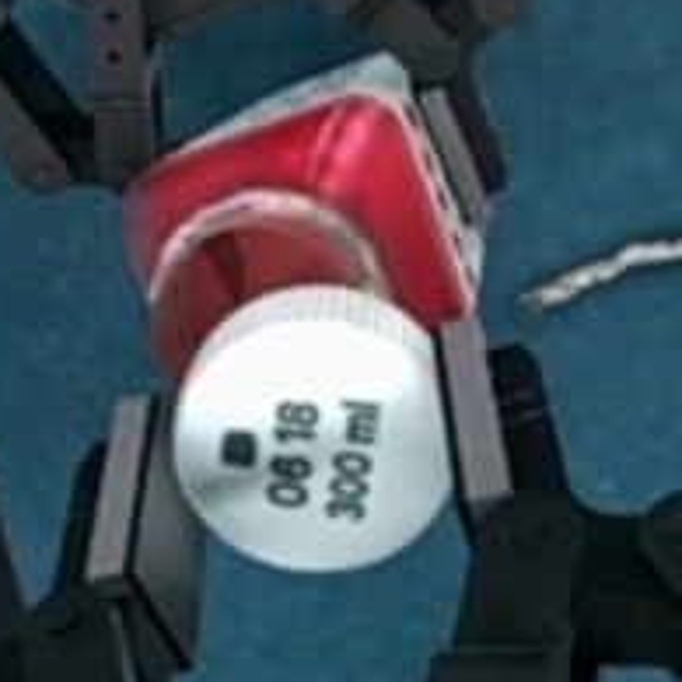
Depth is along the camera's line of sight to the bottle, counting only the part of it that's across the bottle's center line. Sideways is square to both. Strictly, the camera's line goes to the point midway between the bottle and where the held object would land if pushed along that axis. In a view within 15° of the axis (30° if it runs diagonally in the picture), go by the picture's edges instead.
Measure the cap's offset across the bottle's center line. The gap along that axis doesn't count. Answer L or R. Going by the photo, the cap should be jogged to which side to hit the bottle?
L

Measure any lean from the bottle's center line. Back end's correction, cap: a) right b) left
b

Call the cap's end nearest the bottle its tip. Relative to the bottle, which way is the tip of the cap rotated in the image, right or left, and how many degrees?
Left, 7 degrees
